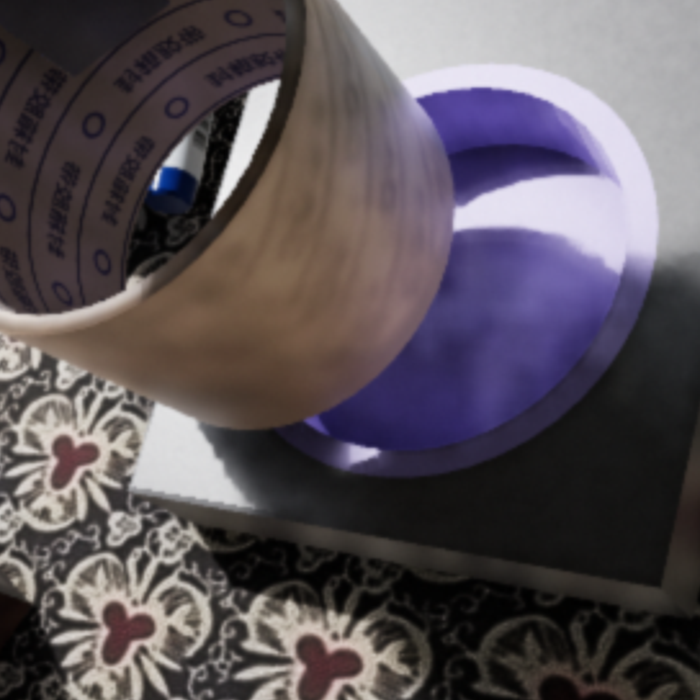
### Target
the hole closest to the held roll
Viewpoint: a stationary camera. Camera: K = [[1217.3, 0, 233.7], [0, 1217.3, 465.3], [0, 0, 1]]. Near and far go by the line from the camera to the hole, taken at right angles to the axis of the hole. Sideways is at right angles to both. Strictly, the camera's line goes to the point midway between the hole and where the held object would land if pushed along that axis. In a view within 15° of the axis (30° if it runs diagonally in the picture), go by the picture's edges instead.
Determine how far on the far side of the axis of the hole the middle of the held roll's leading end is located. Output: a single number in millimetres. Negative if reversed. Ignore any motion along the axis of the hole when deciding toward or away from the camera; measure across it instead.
19.6
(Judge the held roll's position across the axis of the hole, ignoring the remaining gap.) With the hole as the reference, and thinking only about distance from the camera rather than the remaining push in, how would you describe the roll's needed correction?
Closer to the camera
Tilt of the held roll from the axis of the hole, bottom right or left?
Right
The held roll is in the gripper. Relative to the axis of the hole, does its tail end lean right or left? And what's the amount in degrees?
3.4° left
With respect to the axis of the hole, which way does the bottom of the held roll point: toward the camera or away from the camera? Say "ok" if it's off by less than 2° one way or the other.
Away
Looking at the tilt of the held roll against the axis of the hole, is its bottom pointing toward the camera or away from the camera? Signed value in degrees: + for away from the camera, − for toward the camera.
4.1
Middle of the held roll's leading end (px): [271, 242]
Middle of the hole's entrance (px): [424, 263]
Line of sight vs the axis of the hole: 35.3°
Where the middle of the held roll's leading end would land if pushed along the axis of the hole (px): [306, 274]
